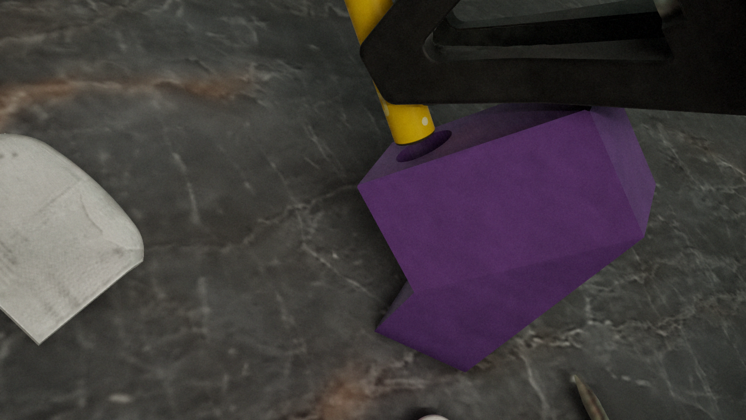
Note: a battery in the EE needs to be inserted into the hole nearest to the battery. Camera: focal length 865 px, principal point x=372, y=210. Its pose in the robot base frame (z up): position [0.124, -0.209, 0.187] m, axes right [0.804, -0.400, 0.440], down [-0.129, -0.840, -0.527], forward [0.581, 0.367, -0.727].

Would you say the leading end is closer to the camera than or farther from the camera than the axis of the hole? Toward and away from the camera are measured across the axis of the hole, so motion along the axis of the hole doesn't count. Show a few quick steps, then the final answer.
Leading end at x=416, y=139, hole at x=423, y=146
Gap along the axis ≈ 3.1 mm
Pushed straight in, it lands at x=422, y=150
Its miss has a component of 3.6 px closer to the camera
Scale that way ≈ 1.13 px/mm
Offset = 3.6 / 1.13 = 3.2 mm
Answer: closer
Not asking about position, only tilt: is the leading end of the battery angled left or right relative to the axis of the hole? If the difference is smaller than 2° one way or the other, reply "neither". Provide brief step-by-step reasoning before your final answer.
Leading end at x=416, y=139
30 mm back along its center line: x=374, y=19
If it were straight, that would be at x=358, y=25
The difference has a component of 17.6 px right
At about 4.45 px/mm, that's 17.6 / 4.45 = 4.0 mm
Its tail end leans asin(4.0 / 30) = 8° that way, so its leading end points left
Answer: left
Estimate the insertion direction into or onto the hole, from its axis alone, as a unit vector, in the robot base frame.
[0.43, -0.77, -0.46]
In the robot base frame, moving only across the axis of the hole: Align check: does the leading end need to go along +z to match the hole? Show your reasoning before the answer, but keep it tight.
Move right ≈ 0.9 mm, along [0.72, -0.01, 0.69]
Move farther from the camera ≈ 3.2 mm, along [0.54, 0.63, -0.56]
z: 0.9 × 0.69 + 3.2 × -0.56 = -1.2 mm
Answer: no
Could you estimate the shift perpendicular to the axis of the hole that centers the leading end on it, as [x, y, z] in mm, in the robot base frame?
[2.4, 2.0, -1.2]
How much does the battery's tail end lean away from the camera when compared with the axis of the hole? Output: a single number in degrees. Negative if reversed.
-3
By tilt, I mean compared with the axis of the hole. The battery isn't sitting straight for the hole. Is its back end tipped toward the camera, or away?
Toward
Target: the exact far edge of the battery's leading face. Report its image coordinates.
x=413, y=134
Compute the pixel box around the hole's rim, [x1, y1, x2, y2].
[396, 130, 451, 162]
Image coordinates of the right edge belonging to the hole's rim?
x=451, y=131
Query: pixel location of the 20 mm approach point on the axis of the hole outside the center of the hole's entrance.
x=386, y=72
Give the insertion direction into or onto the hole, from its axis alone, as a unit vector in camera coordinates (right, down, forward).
[0.46, 0.84, 0.30]
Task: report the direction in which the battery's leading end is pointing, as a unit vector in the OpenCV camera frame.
[0.33, 0.87, 0.36]
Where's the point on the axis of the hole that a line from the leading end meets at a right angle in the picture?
x=418, y=135
